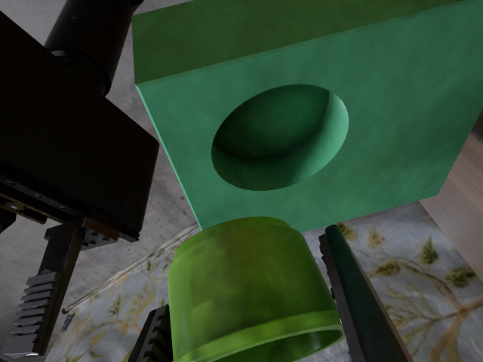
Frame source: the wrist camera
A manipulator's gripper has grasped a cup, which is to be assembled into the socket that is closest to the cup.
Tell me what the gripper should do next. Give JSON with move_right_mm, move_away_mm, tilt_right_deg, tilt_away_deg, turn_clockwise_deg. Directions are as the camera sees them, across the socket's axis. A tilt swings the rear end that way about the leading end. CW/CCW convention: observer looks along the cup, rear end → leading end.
{"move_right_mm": 24.4, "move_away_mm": -8.7, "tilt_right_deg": -1, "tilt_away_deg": -4, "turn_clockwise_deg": 0}

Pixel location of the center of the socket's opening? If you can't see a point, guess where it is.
(281, 145)

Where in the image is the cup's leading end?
(234, 249)

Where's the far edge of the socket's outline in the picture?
(289, 186)

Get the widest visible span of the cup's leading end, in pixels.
125

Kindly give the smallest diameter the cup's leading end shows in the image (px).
53

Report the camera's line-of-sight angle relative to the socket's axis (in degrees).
48

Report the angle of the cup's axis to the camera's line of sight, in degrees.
66

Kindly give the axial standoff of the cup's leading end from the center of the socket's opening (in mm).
26.8

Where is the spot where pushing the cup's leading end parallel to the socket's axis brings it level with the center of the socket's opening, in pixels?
(218, 183)
